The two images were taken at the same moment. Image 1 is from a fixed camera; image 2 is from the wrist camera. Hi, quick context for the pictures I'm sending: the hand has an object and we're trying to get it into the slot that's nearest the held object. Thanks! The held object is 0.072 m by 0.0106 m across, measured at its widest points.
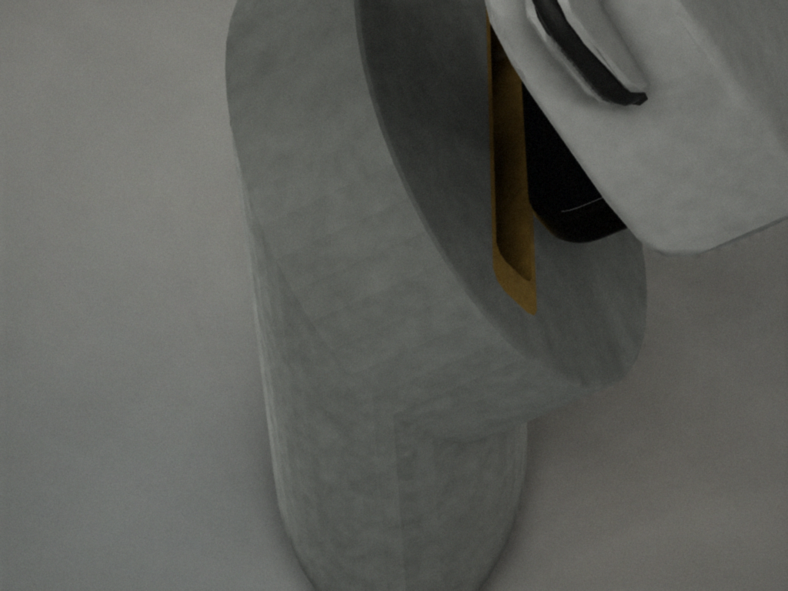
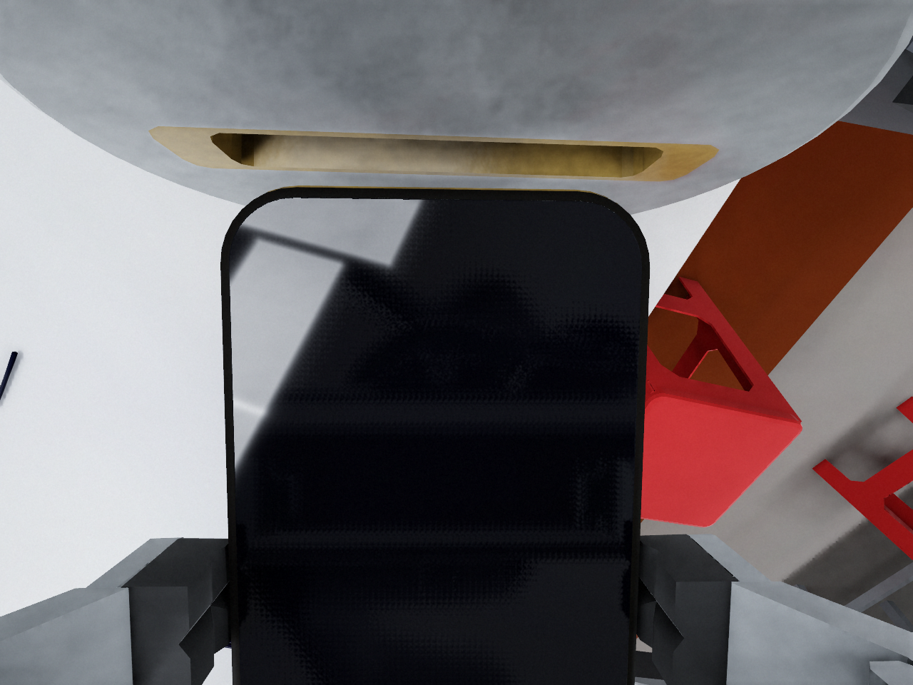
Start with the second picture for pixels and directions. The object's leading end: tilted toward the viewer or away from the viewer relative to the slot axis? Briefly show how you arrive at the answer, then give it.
If it were straight, the object would be seen about 72° from end-on
It's seen about 75° from end-on
Its tail end leans 75 - 72 = 3° away from the viewer, so its leading end points toward the viewer
=> Toward
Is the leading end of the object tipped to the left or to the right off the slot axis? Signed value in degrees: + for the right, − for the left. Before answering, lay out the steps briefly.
Leading end at (438,191)
50 mm back along its center line: (437,476)
If it were straight, that would be at (435,481)
The difference has a component of 2.1 px to the right
At about 5.67 px/mm, that's 2.1 / 5.67 = 0.4 mm
Its tail end leans asin(0.4 / 50) = 0° that way
=> 0
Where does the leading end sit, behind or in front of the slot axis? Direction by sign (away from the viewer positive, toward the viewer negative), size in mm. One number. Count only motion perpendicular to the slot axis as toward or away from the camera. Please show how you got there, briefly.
The second picture: leading end at (438,191), slot at (441,157)
The first picture: leading end at (530,128), slot at (510,142)
Let g be the gap along the axis, d the offset away from the second picture's camera, and s the offset to the right in the second picture
s ≈ -0.5 mm
In the second picture it looks 5.4 mm out along the axis: 0.93 g + 0.37 d = 5.4
In the first picture it looks -0.8 mm across the axis (down is positive): 0.73 d - 0.68 s = -0.8
Solving: g = 6.4 mm, d = -1.6 mm
=> -1.6
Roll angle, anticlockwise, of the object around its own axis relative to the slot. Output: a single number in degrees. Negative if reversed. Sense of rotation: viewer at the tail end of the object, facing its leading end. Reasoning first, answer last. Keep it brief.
Across its leading end, its midline runs from (269,189) to (604,194)
Matched to the slot, that would run from (267,188) to (603,195)
So it's rolled about 1° anticlockwise
=> 1
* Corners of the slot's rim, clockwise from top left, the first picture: (489,5), (522,40), (532,286), (496,252)
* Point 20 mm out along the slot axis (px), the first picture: (585,106)
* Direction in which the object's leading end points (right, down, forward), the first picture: [-0.85, 0.35, 0.40]
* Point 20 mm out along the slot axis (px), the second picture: (440,272)
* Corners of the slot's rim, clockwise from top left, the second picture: (200,132), (672,148), (634,177), (239,166)
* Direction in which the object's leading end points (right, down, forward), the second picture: [0.01, -1.00, -0.07]
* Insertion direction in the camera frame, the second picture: [0.01, -1.00, -0.01]
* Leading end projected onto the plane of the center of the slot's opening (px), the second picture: (439,153)
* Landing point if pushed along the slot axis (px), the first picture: (506,139)
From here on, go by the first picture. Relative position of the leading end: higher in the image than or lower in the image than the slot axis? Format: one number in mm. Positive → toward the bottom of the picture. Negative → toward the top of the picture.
-0.8
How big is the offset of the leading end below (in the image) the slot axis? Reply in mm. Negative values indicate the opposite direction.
-0.8
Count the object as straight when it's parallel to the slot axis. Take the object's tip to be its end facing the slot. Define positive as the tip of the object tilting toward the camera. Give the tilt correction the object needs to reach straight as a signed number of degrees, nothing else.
-2
